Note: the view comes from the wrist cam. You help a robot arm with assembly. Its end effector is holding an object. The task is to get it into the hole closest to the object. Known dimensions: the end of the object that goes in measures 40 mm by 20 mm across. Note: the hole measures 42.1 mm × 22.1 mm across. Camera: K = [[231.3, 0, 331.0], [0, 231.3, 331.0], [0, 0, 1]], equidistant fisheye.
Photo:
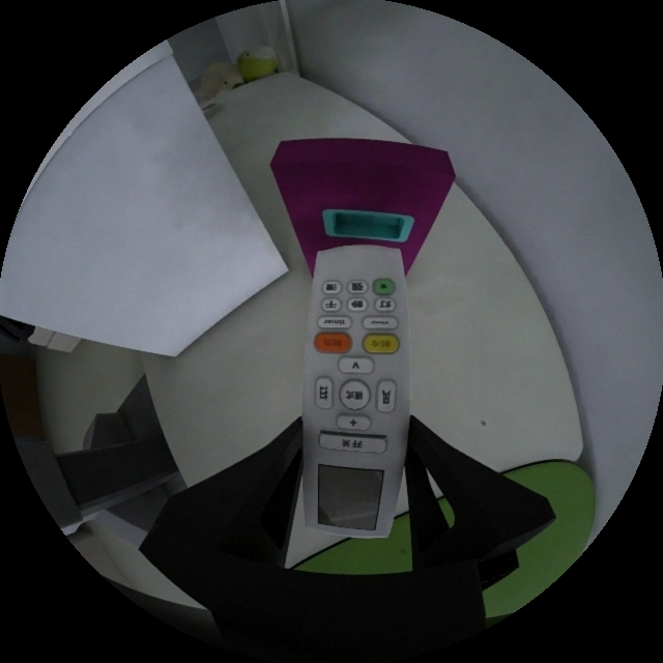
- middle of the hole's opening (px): [367, 226]
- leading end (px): [359, 251]
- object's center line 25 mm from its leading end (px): [359, 301]
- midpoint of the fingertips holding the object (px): [355, 426]
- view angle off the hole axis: 53°
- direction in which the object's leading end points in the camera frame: [0.03, -1.00, 0.06]
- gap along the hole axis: 28.8 mm
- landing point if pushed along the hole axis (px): [362, 207]
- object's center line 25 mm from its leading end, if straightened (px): [356, 299]
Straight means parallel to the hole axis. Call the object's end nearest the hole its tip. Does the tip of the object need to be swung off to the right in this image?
Yes.
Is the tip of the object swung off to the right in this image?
No.
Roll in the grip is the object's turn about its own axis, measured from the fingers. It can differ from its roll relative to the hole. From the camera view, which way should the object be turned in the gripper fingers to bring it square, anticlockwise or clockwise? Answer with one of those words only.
clockwise
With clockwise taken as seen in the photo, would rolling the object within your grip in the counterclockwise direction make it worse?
Yes
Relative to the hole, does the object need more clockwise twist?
Yes.
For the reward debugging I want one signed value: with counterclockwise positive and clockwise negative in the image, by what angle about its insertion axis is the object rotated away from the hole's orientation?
7°
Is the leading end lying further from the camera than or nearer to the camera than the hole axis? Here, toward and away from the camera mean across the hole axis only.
nearer
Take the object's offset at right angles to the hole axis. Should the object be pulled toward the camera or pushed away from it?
pushed
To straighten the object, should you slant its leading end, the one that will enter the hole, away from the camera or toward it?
away
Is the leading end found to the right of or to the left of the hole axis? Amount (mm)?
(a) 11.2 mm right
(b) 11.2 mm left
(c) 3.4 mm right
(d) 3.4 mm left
d
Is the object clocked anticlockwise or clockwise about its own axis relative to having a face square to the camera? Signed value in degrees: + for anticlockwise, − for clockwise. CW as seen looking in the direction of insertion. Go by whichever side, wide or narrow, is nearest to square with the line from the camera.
+5
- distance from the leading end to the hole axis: 16.9 mm
